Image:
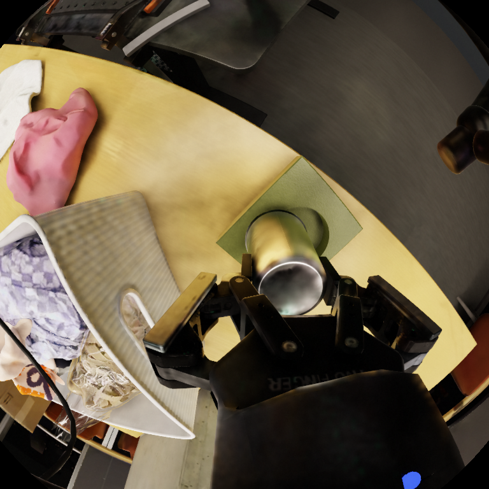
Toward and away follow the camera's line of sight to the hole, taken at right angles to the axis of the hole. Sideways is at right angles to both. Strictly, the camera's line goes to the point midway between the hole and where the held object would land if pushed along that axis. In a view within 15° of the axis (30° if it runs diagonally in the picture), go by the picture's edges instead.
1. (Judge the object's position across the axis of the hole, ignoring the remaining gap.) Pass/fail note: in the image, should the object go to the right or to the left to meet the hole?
To the right
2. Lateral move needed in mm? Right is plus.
23 mm
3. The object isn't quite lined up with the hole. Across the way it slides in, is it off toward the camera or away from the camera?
toward
